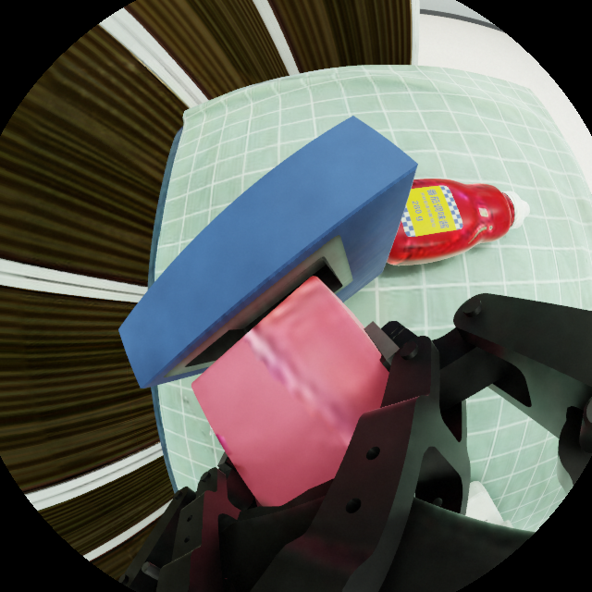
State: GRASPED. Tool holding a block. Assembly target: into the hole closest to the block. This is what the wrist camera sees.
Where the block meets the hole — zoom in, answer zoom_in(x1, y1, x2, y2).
zoom_in(80, 260, 380, 560)
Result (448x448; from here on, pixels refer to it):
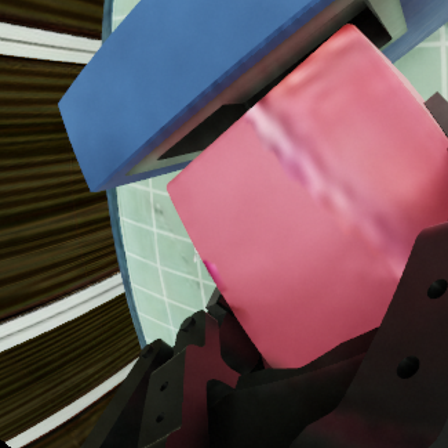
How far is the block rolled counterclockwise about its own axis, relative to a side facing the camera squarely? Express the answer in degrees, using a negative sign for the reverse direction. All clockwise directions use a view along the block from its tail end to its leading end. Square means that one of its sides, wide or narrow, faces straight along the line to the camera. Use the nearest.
20
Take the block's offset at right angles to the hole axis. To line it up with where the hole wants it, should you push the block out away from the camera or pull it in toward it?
Pull in
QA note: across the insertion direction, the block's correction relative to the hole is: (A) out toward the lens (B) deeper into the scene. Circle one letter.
A
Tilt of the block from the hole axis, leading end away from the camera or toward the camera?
Away
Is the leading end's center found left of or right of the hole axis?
Left
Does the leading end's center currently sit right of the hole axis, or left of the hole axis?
Left
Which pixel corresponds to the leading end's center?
x=301, y=123
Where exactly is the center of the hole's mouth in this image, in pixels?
x=295, y=90
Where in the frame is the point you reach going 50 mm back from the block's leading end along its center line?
x=388, y=247
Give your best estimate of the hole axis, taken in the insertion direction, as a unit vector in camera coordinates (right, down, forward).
[-0.56, -0.79, 0.25]
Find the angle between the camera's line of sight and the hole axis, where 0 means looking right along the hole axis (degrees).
78°
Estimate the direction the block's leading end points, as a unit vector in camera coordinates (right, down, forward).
[-0.55, -0.72, 0.42]
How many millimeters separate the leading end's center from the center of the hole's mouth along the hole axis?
9.9 mm
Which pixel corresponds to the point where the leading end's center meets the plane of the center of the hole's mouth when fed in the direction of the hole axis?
x=285, y=99
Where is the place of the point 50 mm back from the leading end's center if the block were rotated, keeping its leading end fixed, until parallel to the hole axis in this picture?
x=384, y=243
